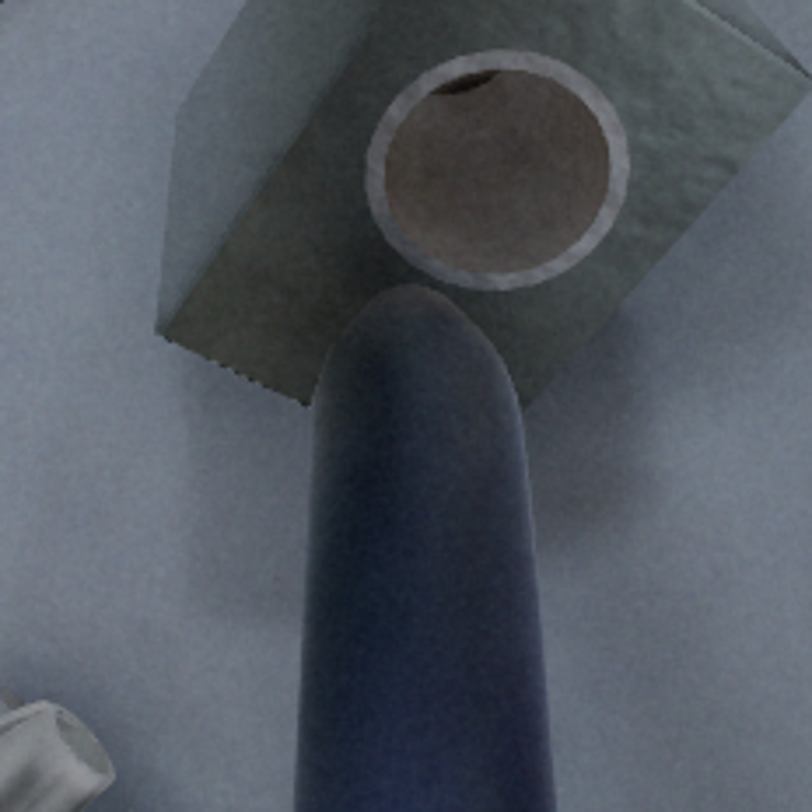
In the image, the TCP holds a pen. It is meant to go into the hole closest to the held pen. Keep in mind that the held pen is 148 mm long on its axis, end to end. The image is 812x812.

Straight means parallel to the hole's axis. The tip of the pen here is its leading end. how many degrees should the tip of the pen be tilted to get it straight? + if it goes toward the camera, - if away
+3°

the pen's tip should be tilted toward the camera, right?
yes

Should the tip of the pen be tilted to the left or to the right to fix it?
The tip should be tilted to the left.

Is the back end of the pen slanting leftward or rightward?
It slants leftward.

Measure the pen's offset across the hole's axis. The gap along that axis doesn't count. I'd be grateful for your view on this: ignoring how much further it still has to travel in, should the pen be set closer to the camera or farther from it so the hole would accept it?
closer

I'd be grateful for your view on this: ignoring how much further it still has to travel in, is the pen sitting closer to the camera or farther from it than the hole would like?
farther

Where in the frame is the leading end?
(411, 320)

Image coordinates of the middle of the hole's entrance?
(497, 177)

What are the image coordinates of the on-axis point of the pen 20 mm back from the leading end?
(417, 504)

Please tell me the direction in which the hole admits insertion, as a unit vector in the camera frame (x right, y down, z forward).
[-0.04, -0.54, 0.84]

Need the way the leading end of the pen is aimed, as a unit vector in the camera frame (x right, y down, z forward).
[0.05, -0.52, 0.85]

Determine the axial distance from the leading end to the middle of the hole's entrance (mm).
3 mm

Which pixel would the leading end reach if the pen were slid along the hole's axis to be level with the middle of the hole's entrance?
(406, 294)

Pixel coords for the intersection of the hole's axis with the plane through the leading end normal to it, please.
(505, 200)

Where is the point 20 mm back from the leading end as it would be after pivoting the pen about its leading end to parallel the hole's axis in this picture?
(447, 513)
